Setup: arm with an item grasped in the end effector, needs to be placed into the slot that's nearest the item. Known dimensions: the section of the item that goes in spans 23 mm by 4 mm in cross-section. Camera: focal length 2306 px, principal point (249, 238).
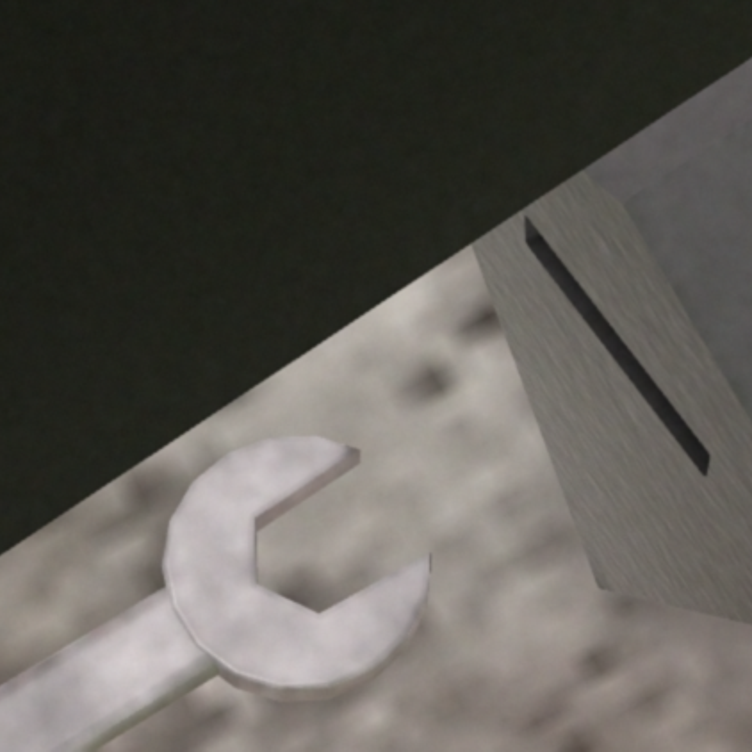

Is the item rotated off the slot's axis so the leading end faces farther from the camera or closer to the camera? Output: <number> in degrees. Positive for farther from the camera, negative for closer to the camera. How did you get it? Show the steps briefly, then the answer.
If it were straight, the item would be seen about 84° from end-on
It's seen about 77° from end-on
Its back end leans 84 - 77 = 7° closer to the camera, so its leading end points farther from the camera
Answer: 7
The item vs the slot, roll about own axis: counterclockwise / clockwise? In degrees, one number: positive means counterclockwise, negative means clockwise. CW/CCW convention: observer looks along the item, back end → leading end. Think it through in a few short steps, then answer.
Across its leading end, its midline runs from (348, 440) to (443, 574)
Matched to the slot, that would run from (348, 439) to (443, 575)
So it's rolled about 1° counterclockwise
Answer: 1
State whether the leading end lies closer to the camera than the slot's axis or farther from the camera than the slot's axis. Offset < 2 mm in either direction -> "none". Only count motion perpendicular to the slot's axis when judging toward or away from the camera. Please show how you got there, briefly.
Leading end at (395, 506), slot at (614, 344)
Gap along the axis ≈ 21.2 mm
Pushed straight in, it lands at (597, 374)
Its miss has a component of 30.8 px farther from the camera
Scale that way ≈ 2.49 px/mm
Offset = 30.8 / 2.49 = 12.4 mm
Answer: Farther
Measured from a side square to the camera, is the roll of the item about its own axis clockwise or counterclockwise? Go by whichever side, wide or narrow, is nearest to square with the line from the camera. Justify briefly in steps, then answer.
Across its leading end, its midline runs from (348, 440) to (443, 574)
Square to the camera, that would run from (351, 433) to (440, 580)
So it's rolled about 17° counterclockwise
Answer: Counterclockwise
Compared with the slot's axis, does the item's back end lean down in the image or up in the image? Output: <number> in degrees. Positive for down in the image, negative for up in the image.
-2
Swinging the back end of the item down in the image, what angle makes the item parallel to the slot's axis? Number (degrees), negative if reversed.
2
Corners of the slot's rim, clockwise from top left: (524, 212), (710, 455), (705, 479), (525, 243)
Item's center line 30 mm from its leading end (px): (96, 688)
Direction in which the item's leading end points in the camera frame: [0.85, -0.48, 0.23]
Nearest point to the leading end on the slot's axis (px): (400, 484)
